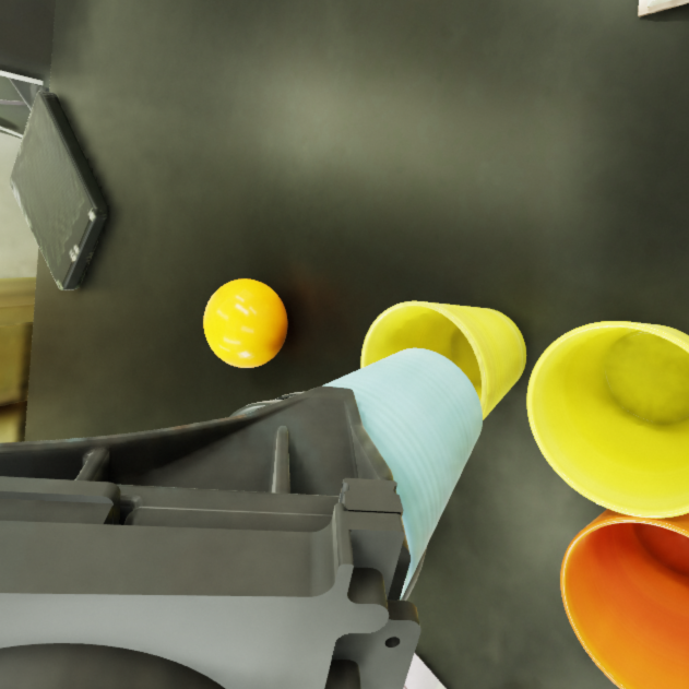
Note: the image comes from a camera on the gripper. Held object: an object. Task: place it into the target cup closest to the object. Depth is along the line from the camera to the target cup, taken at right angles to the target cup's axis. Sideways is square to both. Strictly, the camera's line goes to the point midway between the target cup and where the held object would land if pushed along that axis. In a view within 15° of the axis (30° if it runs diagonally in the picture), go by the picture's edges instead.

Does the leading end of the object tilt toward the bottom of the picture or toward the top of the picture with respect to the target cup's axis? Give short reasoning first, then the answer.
Leading end at (430, 399)
30 mm back along its center line: (396, 433)
If it were straight, that would be at (394, 417)
The difference has a component of 16.3 px toward the bottom of the picture
At about 2.42 px/mm, that's 16.3 / 2.42 = 6.7 mm
Its rear end leans asin(6.7 / 30) = 13° that way, so its leading end points toward the top of the picture
So: up

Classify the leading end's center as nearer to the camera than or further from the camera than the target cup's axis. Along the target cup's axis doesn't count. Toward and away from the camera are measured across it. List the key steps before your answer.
Leading end at (430, 399), target cup at (417, 375)
Gap along the axis ≈ 13.9 mm
Pushed straight in, it lands at (445, 393)
Its miss has a component of 19.0 px nearer to the camera
Scale that way ≈ 1.59 px/mm
Offset = 19.0 / 1.59 = 11.9 mm
So: nearer

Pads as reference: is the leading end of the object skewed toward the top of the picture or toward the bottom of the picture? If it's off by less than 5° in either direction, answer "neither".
up

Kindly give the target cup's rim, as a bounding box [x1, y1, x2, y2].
[364, 306, 481, 445]

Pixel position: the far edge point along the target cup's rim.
(369, 396)

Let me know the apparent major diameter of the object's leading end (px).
118 px

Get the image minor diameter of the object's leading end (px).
83 px

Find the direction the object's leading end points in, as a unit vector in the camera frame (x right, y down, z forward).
[0.58, -0.28, 0.77]

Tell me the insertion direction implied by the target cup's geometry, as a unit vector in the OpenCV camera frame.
[0.61, -0.04, 0.79]

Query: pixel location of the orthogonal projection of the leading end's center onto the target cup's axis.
(402, 381)
